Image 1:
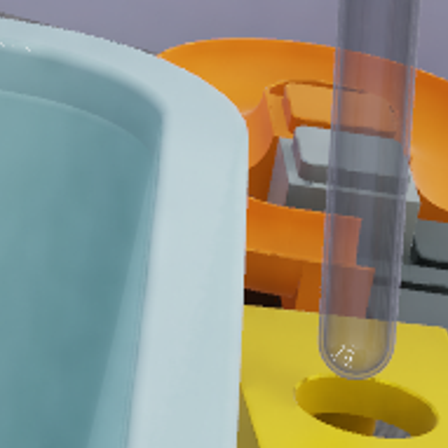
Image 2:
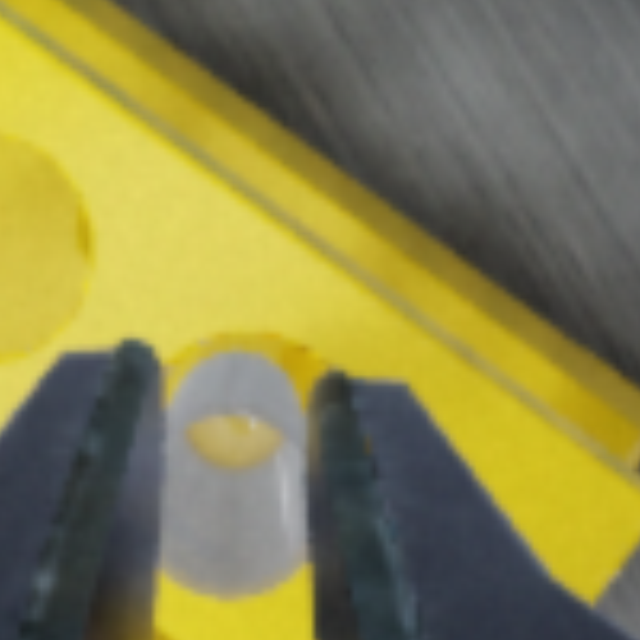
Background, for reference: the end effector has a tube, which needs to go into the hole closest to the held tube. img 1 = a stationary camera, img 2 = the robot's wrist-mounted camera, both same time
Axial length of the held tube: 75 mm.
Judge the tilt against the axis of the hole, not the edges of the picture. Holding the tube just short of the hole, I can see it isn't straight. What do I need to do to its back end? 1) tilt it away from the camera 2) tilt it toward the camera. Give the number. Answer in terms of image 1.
2
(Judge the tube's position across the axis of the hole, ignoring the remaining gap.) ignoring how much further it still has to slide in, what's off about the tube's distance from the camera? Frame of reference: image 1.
it's too close
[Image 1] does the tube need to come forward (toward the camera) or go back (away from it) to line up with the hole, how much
back, 3.4 mm
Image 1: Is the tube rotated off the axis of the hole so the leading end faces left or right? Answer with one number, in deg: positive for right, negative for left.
+8
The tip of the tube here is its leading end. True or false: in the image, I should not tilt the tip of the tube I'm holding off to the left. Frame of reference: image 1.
False
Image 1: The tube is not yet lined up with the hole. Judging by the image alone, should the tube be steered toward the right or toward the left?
Toward the right
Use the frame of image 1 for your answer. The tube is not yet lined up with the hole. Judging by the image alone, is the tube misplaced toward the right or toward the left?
Toward the left
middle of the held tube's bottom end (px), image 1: [354, 377]
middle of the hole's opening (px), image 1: [366, 405]
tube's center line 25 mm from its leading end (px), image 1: [365, 216]
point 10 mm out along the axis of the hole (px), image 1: [379, 344]
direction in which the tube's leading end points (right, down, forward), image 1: [-0.05, 0.95, 0.29]
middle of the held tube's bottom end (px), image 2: [236, 410]
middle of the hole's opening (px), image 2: [247, 449]
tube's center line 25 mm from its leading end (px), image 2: [234, 433]
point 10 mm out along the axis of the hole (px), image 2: [230, 462]
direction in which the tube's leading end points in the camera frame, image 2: [-0.01, -0.02, 1.00]
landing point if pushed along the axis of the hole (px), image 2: [245, 404]
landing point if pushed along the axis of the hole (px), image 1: [347, 410]
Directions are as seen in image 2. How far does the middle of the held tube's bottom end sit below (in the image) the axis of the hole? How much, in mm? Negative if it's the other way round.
-4.3
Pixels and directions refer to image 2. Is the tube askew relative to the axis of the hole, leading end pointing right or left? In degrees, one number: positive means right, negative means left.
-8
